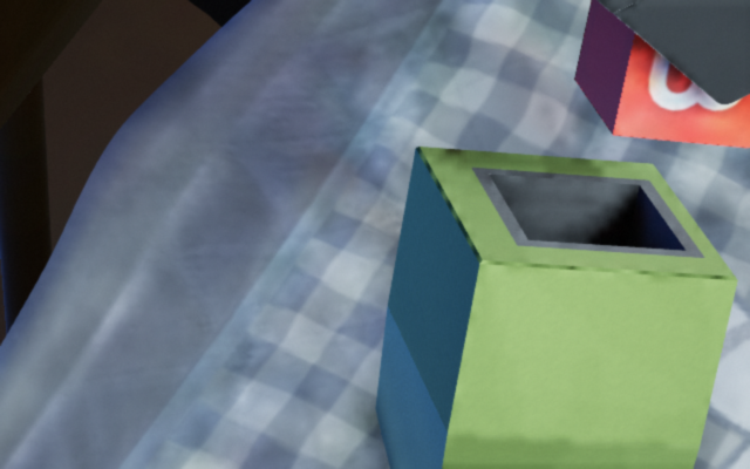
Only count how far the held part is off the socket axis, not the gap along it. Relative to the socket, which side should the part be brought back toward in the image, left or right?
Left

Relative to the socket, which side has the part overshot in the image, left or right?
Right

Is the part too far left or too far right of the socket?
right

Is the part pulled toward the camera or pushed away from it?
pushed

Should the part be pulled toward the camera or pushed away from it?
pulled
